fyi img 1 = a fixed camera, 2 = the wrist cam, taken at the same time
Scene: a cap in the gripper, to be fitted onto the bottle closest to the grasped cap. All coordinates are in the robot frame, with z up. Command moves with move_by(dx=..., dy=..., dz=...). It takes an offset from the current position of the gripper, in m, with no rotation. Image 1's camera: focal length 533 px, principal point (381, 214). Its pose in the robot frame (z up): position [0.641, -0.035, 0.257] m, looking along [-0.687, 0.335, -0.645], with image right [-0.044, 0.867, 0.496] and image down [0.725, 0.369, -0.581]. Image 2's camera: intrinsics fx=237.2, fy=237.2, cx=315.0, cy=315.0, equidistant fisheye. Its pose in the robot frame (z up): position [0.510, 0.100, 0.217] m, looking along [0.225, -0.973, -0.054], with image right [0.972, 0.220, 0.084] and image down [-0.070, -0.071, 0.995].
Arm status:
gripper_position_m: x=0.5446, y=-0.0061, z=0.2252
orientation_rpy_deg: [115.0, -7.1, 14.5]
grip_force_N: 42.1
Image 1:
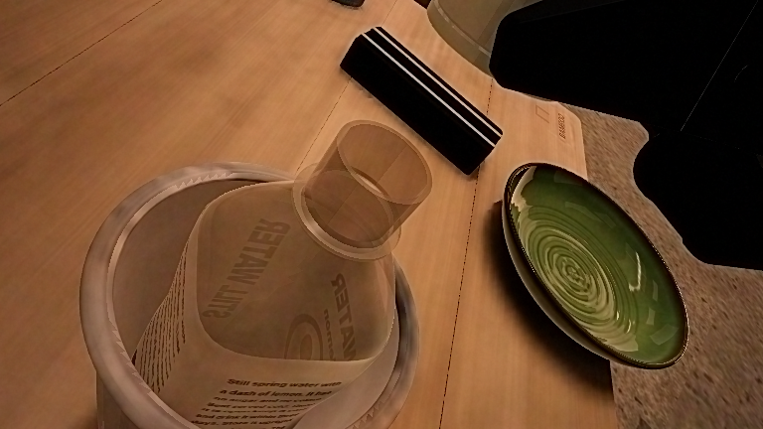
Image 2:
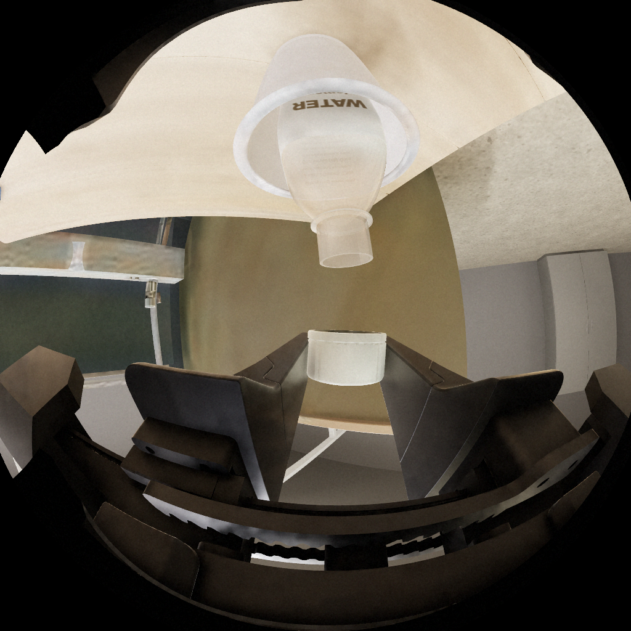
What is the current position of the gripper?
x=0.5446, y=-0.0061, z=0.2252
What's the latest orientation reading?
[115.0, -7.1, 14.5]
